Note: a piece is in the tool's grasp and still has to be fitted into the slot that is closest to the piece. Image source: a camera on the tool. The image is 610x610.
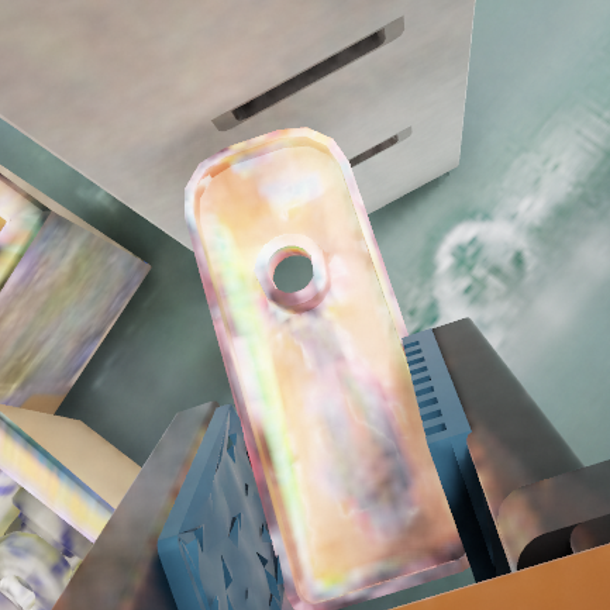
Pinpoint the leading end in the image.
(254, 145)

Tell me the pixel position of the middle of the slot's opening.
(309, 76)

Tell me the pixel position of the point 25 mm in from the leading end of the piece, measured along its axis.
(303, 307)

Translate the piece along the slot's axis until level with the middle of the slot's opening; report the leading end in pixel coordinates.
(237, 113)

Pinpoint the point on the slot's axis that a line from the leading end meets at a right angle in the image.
(327, 108)

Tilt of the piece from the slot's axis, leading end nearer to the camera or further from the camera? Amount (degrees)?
6° further

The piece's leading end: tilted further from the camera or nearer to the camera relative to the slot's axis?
further

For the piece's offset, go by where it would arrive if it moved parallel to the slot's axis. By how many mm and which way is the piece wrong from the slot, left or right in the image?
11.8 mm left

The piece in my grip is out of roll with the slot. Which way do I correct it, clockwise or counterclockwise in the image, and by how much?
Counterclockwise, by 2°.

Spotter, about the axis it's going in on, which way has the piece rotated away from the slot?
Clockwise

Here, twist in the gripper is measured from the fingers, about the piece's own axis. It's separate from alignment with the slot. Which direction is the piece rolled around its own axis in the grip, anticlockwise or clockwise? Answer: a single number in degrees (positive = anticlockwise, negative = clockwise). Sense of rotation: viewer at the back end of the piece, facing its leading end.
-3

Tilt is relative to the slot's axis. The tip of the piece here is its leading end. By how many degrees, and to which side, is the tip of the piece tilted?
10° to the right

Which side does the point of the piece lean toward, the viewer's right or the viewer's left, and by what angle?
The viewer's right, 10°
